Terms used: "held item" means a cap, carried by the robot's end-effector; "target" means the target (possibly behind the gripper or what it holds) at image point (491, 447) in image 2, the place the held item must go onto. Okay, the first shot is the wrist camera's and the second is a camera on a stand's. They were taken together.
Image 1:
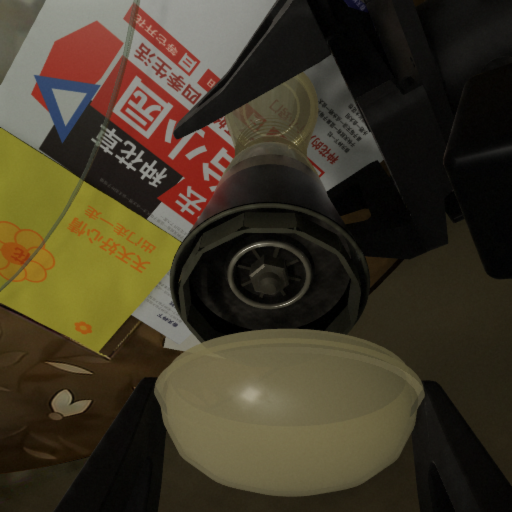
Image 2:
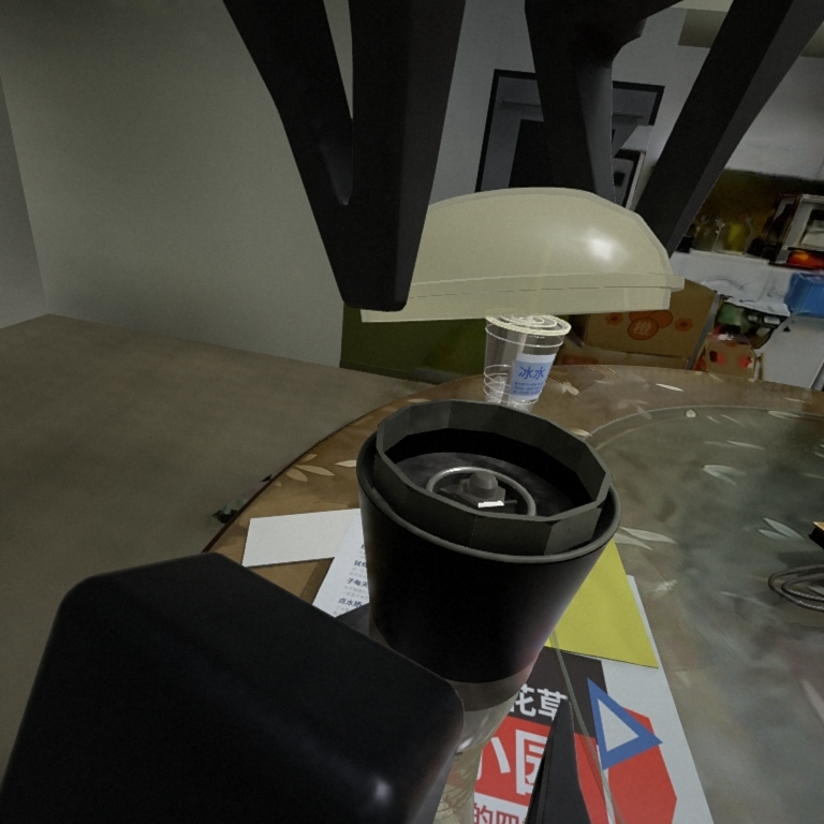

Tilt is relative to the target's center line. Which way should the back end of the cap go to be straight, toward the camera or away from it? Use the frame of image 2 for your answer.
Toward the camera, by 13°.
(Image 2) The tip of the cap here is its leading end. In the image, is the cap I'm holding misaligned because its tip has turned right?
Yes
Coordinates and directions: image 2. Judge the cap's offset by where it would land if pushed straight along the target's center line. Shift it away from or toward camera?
Away
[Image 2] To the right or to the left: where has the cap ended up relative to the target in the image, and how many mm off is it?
To the left, 2.6 mm
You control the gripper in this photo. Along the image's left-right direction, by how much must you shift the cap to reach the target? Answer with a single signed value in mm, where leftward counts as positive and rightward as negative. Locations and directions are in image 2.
-2.6 mm
